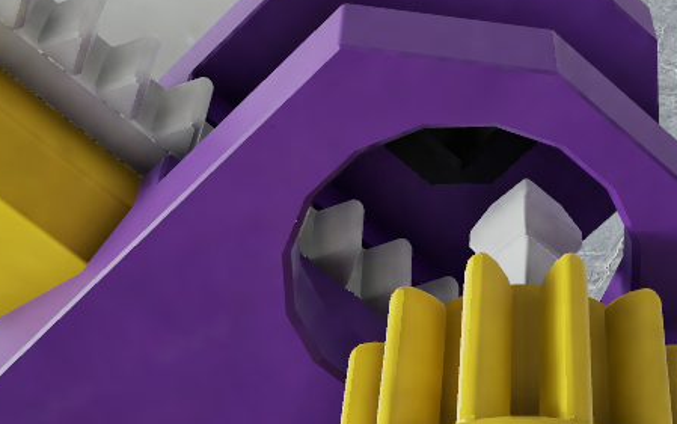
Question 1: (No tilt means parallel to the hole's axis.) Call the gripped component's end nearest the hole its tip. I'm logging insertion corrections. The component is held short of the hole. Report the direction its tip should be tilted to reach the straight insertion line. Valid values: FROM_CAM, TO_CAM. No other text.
FROM_CAM

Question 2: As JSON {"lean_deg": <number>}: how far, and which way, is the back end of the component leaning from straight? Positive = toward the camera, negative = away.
{"lean_deg": -5}

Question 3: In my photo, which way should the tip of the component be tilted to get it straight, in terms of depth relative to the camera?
Away from the camera

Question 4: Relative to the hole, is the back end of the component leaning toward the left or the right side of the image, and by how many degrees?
Toward the left side, 3 degrees

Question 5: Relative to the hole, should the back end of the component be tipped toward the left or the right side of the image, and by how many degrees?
Toward the right side, 3 degrees

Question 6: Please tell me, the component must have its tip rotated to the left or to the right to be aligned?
To the left.

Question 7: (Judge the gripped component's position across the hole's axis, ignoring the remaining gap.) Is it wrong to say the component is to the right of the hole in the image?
No

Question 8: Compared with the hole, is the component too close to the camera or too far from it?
Too close

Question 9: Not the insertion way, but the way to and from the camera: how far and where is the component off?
1.7 mm too close to the camera
